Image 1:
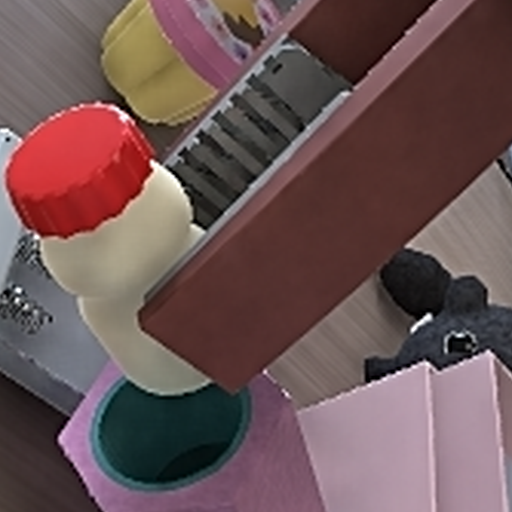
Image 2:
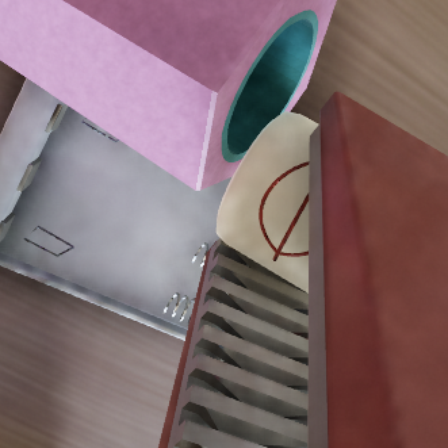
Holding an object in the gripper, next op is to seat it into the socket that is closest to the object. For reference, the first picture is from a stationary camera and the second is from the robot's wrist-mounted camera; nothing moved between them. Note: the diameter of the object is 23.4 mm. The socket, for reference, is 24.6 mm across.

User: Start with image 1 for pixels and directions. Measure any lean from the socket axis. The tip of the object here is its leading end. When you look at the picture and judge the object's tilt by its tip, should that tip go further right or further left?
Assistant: The tip should go further left.
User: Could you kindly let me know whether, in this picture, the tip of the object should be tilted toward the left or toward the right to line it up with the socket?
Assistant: The tip should be tilted toward the left.
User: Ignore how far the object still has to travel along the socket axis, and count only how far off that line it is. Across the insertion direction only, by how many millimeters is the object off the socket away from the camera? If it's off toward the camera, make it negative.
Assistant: +10.0 mm
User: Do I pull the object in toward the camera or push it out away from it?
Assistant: Pull it in toward the camera, 10.0 mm.
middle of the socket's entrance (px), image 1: [169, 419]
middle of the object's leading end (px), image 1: [186, 342]
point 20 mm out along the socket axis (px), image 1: [129, 343]
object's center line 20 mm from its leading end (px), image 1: [138, 265]
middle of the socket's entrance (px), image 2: [272, 89]
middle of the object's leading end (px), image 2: [249, 170]
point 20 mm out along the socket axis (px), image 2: [381, 153]
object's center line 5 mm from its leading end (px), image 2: [276, 186]
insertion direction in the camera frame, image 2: [-0.83, -0.51, 0.23]
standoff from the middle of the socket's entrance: 3.9 mm
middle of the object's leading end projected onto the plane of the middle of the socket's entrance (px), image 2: [229, 157]
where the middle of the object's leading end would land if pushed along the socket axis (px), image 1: [193, 356]
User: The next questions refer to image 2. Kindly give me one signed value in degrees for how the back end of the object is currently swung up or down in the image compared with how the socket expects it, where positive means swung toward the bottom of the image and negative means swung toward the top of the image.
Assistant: -2.3°
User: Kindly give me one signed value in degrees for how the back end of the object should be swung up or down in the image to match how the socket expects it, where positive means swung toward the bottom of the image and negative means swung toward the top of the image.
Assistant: +2.3°
